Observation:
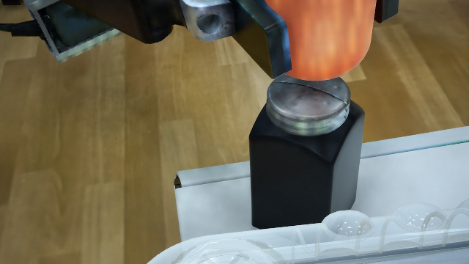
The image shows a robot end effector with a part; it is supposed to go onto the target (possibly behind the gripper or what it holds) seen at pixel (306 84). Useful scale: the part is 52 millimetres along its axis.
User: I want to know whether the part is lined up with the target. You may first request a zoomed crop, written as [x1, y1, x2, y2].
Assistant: [220, 0, 410, 190]
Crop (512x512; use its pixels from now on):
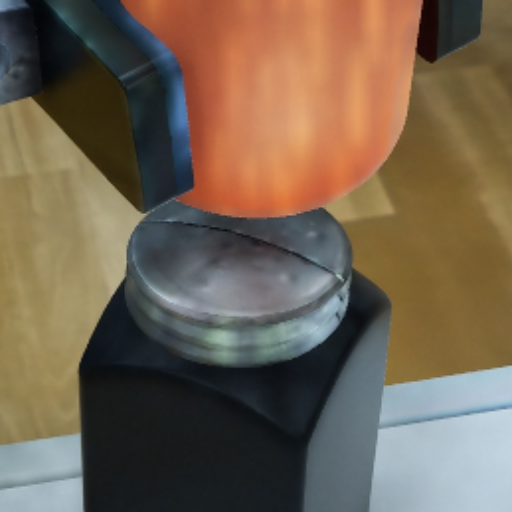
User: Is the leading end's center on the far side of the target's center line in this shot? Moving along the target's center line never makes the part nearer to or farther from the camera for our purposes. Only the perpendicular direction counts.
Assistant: No
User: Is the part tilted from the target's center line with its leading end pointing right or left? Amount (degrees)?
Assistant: Left, 5.8 deg
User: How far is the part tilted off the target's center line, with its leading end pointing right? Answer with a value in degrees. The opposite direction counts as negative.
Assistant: -5.8
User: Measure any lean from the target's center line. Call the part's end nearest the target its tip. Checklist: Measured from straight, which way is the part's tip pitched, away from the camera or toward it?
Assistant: The tip is pitched 23.5° away from the camera.
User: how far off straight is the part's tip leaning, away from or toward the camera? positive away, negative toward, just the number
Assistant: +23.5°
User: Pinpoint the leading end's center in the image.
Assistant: x=246, y=83
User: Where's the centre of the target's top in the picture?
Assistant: x=234, y=227
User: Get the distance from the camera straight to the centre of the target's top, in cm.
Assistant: 25.4 cm
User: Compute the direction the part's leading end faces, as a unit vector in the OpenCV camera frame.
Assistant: [-0.01, 0.45, 0.89]
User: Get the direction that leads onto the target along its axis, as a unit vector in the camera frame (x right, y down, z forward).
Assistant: [0.07, 0.77, 0.64]
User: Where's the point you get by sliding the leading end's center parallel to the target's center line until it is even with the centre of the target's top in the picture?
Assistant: x=246, y=232
